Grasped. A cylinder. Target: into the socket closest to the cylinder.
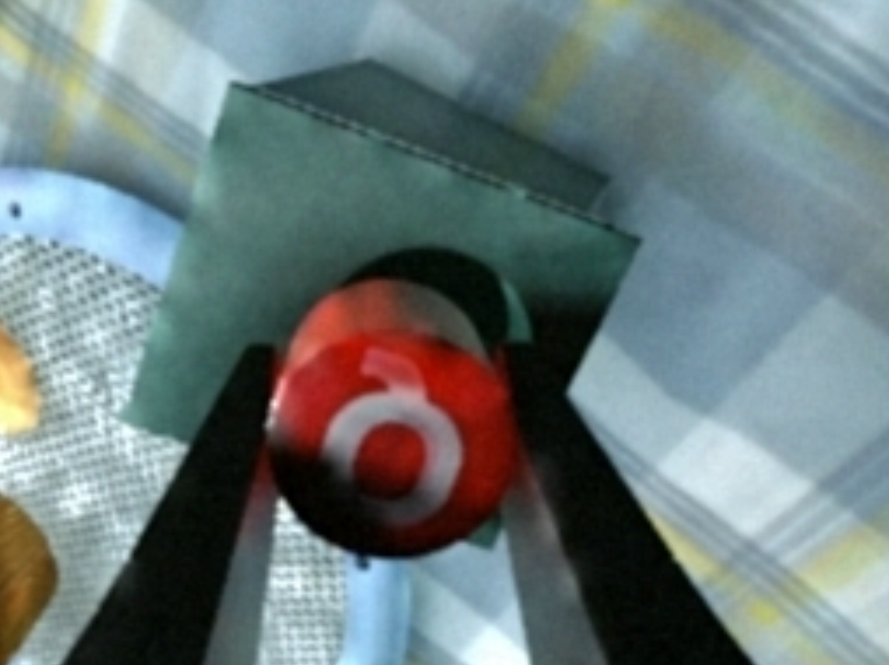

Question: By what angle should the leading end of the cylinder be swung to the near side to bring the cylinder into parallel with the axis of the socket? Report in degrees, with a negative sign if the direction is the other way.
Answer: 0

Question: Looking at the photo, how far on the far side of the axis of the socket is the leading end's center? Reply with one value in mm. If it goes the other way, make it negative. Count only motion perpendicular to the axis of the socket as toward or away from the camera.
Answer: 1.6

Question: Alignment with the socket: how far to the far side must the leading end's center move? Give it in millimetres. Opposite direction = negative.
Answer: -1.6
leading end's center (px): (385, 374)
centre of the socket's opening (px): (422, 353)
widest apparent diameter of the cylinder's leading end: 197 px
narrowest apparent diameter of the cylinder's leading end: 185 px
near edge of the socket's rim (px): (400, 249)
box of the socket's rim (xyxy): [314, 246, 530, 453]
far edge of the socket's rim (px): (442, 451)
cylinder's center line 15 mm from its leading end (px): (388, 410)
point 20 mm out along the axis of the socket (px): (436, 399)
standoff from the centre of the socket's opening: 1.2 mm
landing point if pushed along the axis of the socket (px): (384, 372)
